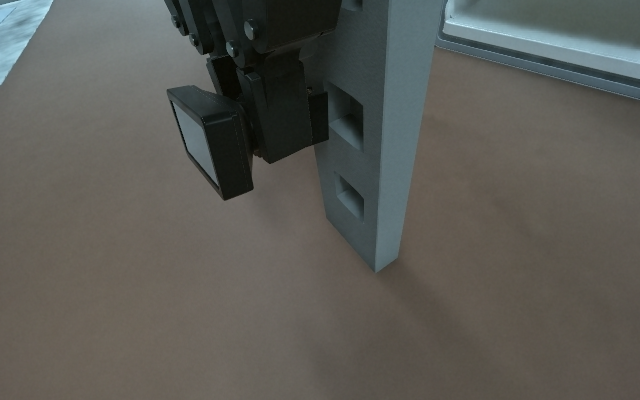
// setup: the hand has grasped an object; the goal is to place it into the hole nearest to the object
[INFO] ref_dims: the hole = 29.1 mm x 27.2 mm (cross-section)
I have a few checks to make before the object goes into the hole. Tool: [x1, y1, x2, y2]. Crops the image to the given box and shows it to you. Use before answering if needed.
[150, 0, 450, 300]
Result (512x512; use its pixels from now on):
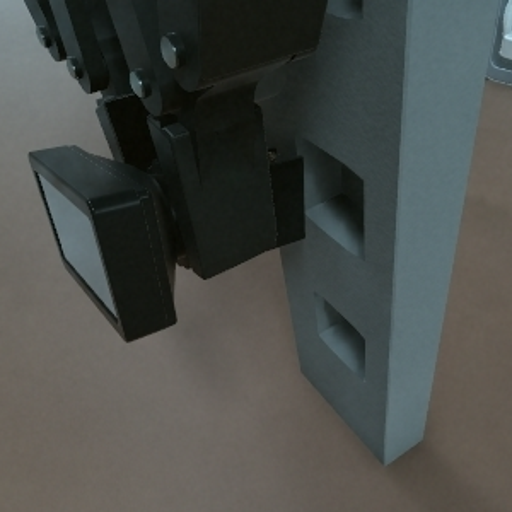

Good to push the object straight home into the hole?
Not yet. Tilt the object's tail end 9° toward the bottom of the picture and 10° further from the camera, pivoting on its leading end. Roll it 11° clockwise, as seen from its tail end. Move the object 9 mm toward the bottom of the picture and 16 mm nearer to the camera. Then push it straight in.

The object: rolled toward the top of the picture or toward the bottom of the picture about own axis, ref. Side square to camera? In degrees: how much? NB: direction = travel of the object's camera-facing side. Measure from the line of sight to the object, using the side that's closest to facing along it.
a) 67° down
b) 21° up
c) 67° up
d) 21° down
d
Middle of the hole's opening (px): (330, 198)
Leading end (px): (277, 187)
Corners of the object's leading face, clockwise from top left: (249, 138), (304, 156), (305, 238), (255, 213)
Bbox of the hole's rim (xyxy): [294, 130, 364, 264]
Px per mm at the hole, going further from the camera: 1.7
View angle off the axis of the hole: 63°
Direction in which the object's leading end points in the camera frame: [0.81, -0.36, 0.46]
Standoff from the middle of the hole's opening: 6 mm
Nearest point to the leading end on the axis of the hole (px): (312, 207)
